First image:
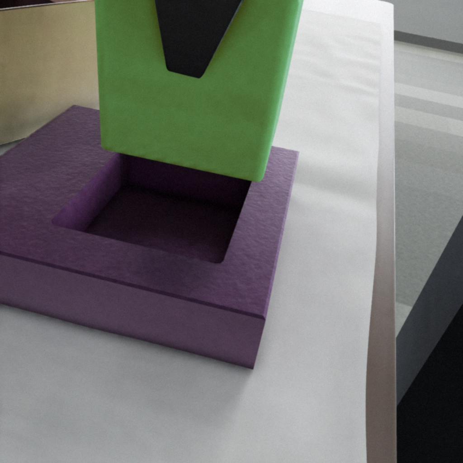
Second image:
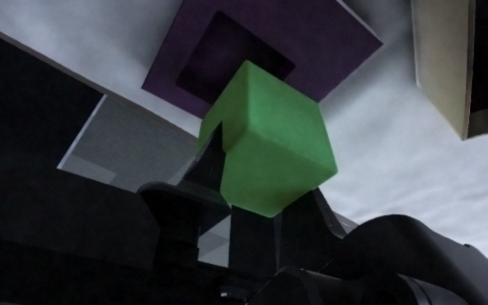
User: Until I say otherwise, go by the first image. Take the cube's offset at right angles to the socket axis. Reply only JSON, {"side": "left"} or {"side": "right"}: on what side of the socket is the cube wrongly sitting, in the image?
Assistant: {"side": "right"}

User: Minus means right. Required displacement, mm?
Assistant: 13 mm

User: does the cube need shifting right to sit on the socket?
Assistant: no

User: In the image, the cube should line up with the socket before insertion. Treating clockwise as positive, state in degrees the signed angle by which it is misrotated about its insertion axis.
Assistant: -2°

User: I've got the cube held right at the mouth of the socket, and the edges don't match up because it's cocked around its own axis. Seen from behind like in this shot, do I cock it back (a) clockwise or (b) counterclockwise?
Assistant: a

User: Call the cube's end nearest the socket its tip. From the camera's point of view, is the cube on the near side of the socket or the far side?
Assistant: The far side.

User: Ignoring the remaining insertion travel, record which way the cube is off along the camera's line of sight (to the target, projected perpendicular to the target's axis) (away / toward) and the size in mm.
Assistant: Away, 23 mm
